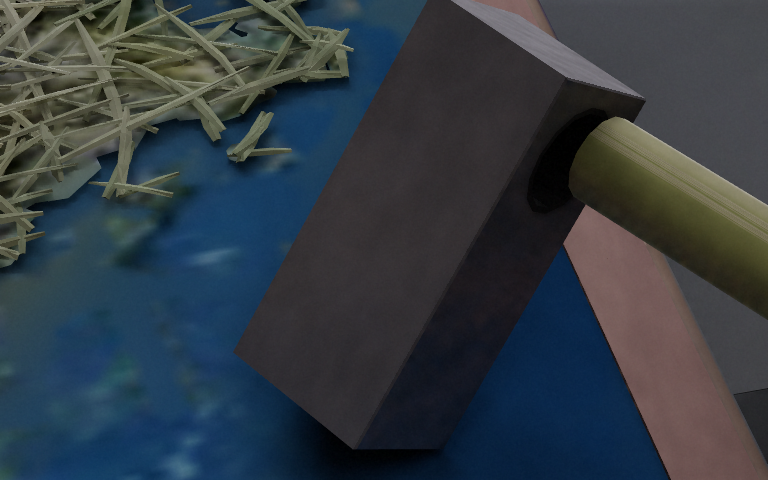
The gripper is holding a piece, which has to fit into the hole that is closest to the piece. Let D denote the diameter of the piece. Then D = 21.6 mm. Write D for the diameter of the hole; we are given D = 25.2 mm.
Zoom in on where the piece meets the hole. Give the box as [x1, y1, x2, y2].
[418, 0, 768, 350]
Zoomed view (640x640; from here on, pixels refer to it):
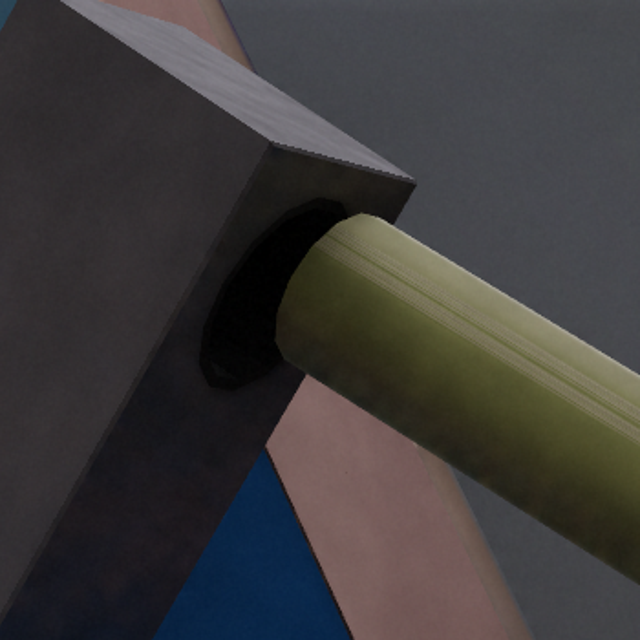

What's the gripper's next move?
Swing the piece's rear end 2° toward the bottom of the picture and 3° further from the camera, pivoting on its leading end. Move the piece 4.6 mm toward the bottom of the picture and 4.4 mm nearer to the camera. Then slide it straight in.
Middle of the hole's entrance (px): (275, 294)
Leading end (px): (331, 288)
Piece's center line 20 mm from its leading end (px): (452, 363)
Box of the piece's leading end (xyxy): [275, 213, 387, 362]
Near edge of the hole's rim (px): (238, 269)
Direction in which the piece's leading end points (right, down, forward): [-0.70, -0.48, 0.52]
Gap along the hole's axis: 3.9 mm
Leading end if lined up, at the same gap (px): (298, 310)
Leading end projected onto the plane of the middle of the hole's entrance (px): (309, 273)
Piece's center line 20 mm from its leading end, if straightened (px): (451, 370)
